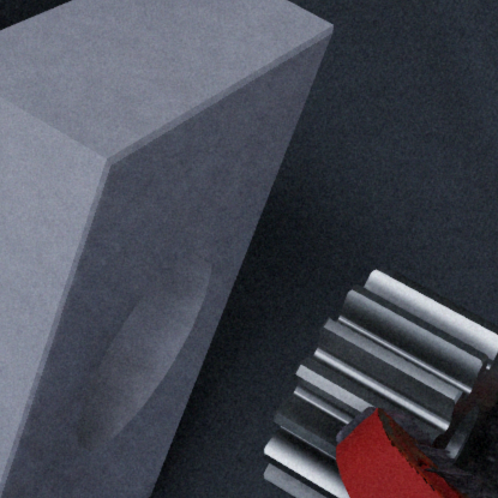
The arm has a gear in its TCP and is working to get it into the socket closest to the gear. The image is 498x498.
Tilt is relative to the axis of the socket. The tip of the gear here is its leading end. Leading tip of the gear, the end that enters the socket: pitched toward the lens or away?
Away

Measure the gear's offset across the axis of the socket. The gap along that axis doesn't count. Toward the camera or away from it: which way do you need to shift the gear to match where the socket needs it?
Away

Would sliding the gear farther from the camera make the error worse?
No

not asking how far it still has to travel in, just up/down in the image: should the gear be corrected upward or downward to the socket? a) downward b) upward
a

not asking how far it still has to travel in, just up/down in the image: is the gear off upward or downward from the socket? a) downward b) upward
b

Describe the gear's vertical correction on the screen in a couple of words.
Move it down
